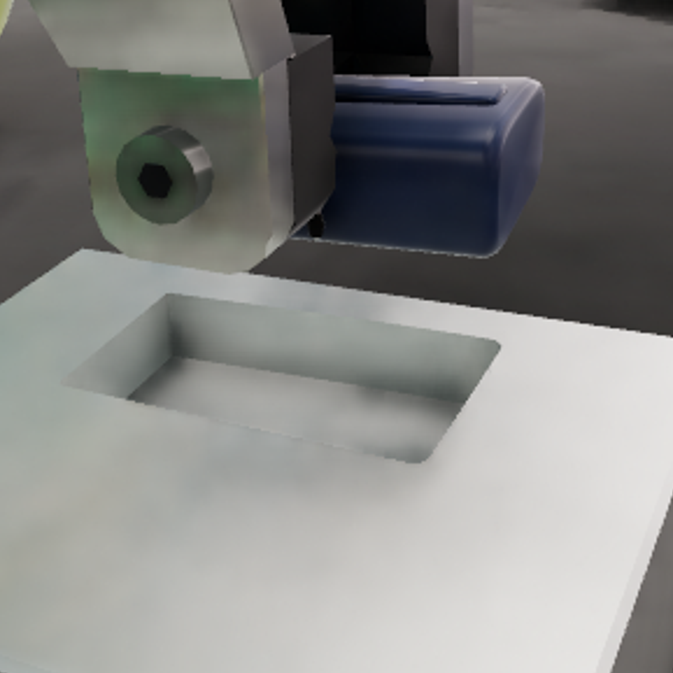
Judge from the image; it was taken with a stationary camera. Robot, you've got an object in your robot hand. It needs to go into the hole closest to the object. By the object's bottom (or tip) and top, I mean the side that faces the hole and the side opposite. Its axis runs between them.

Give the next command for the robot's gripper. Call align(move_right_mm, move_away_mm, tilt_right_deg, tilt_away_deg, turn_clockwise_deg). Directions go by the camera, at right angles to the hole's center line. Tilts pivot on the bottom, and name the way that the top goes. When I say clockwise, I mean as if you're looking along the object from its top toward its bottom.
align(-5.8, -2.4, 0, 0, 4)

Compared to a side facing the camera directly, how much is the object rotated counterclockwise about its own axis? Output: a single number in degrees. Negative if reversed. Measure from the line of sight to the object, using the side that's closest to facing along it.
-19

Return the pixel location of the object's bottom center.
x=331, y=209

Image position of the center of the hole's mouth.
x=280, y=363

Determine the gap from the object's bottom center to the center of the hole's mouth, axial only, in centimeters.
1.61 cm

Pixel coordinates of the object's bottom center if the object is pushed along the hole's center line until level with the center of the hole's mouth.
x=336, y=352
